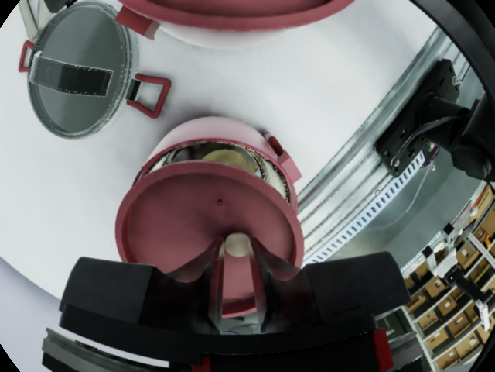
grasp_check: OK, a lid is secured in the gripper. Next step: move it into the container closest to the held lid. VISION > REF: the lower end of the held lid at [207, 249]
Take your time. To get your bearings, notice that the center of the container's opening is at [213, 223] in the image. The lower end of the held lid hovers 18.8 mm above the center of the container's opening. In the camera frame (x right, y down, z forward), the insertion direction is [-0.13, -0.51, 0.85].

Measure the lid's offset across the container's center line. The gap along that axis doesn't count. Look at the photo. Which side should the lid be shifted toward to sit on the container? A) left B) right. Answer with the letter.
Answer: B
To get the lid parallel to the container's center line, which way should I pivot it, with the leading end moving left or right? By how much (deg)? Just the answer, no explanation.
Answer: left, 6.4°
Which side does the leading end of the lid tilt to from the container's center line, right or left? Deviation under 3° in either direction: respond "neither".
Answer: right
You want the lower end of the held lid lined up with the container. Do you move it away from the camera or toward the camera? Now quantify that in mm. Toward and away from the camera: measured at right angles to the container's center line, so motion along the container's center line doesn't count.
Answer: toward, 11.5 mm
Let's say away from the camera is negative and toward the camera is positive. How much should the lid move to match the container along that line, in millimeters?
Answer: +11.5 mm
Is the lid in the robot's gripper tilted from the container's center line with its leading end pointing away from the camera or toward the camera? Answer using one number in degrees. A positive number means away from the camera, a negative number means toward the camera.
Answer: 11.5
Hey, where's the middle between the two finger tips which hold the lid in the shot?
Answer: [237, 234]
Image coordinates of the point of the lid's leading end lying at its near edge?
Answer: [211, 167]
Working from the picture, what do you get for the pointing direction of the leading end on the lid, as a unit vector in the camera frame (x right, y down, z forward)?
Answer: [-0.04, -0.32, 0.95]
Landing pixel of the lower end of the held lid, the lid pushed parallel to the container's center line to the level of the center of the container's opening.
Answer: [207, 233]
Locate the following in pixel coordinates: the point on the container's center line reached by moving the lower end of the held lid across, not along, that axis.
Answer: [212, 240]
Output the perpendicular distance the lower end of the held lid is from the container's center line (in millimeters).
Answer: 12.3 mm
